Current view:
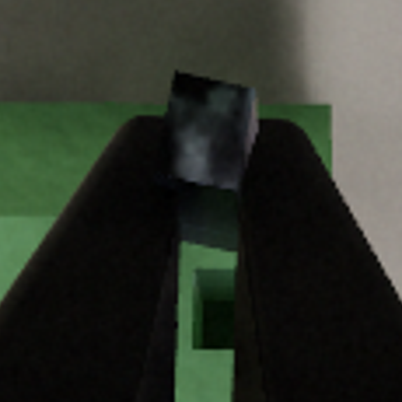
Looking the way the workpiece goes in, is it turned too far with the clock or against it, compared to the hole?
With it
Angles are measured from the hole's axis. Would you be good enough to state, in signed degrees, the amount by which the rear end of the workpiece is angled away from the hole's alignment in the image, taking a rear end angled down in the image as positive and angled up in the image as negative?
+5°
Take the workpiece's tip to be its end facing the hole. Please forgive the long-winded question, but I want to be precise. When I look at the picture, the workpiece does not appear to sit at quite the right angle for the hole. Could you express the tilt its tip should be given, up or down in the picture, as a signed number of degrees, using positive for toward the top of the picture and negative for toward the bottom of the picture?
-5°
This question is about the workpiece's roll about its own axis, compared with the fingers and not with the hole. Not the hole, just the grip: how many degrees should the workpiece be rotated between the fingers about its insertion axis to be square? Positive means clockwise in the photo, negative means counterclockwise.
-10°
